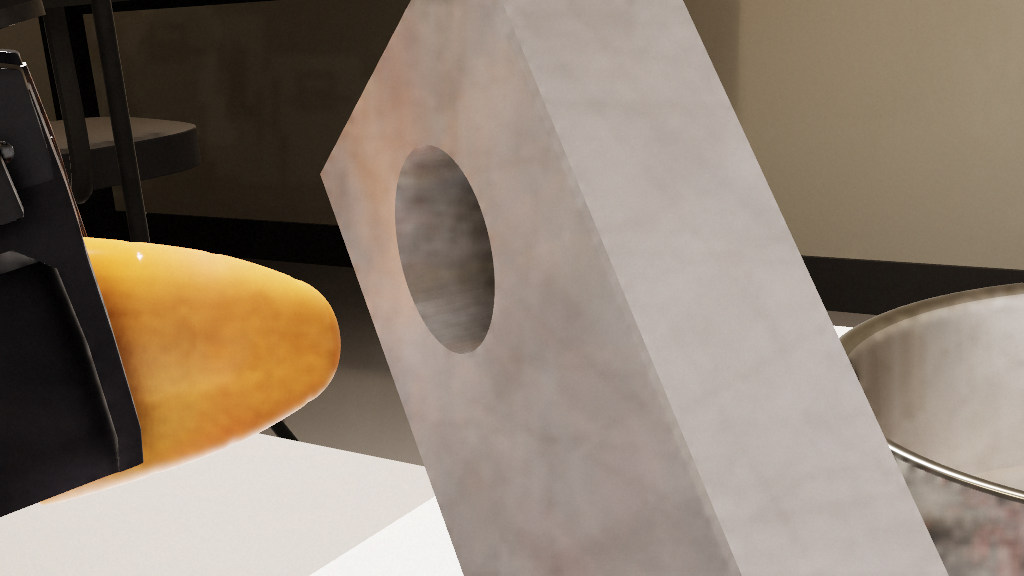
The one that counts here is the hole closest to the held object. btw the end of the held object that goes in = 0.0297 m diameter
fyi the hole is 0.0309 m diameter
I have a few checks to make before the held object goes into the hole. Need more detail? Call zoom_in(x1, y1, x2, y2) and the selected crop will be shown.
zoom_in(100, 26, 650, 576)
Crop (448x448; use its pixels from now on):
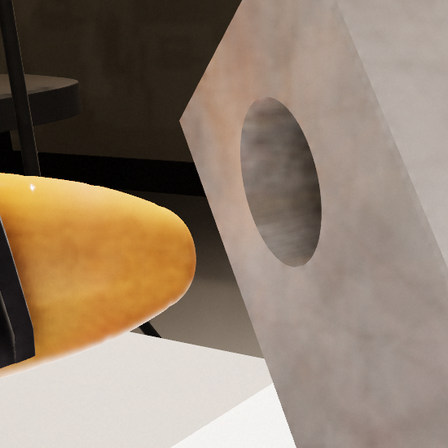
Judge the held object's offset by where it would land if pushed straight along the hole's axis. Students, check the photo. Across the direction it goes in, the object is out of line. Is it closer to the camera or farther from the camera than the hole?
Farther
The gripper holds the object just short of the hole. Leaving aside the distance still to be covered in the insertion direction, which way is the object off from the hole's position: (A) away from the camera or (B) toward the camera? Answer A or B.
A
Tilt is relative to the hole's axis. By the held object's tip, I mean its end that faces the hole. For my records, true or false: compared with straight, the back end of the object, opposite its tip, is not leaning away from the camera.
False
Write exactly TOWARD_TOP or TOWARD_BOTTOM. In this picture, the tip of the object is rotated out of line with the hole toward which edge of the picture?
TOWARD_BOTTOM
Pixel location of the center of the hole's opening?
(278, 182)
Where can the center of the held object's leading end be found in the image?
(194, 253)
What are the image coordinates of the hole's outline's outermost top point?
(259, 98)
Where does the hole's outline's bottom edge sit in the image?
(297, 267)
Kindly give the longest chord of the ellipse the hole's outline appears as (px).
173
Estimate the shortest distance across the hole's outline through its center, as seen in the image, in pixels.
74
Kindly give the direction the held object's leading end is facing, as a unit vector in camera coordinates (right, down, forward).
[0.94, -0.09, 0.33]
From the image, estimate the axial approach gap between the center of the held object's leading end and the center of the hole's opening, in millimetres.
14.9
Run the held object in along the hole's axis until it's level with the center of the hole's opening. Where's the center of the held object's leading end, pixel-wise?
(267, 235)
